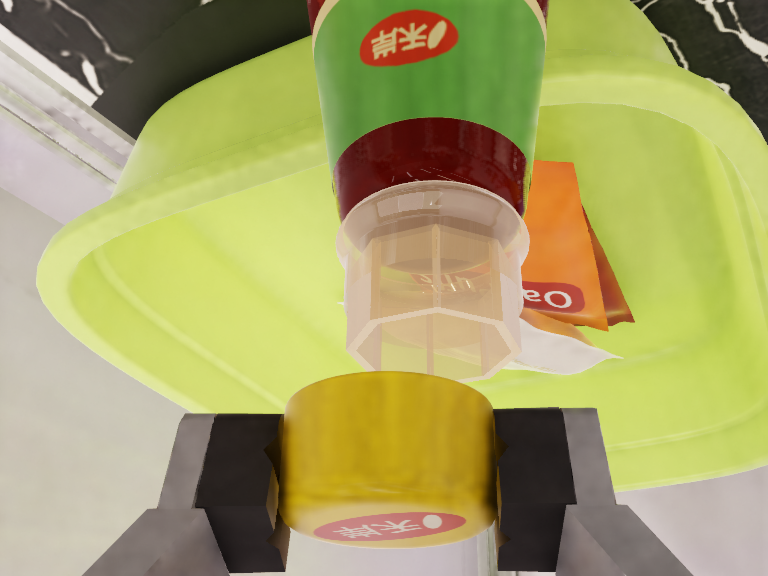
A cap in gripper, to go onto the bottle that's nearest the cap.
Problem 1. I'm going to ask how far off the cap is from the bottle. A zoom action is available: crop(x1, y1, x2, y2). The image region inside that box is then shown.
crop(200, 166, 610, 576)
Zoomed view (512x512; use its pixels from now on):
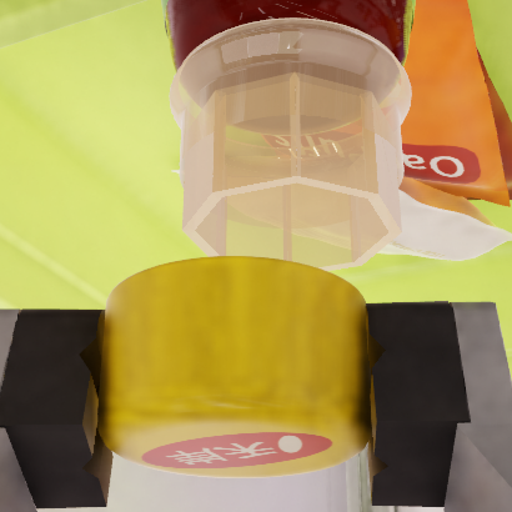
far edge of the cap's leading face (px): [239, 352]

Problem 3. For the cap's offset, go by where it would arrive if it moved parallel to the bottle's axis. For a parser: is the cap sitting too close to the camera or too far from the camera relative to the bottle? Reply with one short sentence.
It is too far from the camera.

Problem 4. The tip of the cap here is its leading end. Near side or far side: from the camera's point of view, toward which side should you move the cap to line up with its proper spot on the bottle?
Near side

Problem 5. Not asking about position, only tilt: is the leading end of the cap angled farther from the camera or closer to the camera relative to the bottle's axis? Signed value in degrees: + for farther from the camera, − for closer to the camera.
-1
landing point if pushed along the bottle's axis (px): [237, 256]
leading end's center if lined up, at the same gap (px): [293, 285]
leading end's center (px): [236, 308]

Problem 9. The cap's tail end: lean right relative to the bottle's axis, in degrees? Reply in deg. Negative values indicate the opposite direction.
0
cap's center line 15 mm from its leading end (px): [234, 433]
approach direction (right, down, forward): [0.02, -0.85, 0.52]
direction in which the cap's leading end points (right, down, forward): [0.01, -0.86, 0.50]

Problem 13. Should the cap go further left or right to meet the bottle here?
right
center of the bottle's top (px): [292, 231]

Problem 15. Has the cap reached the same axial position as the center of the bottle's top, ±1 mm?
no
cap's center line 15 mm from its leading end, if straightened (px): [234, 432]
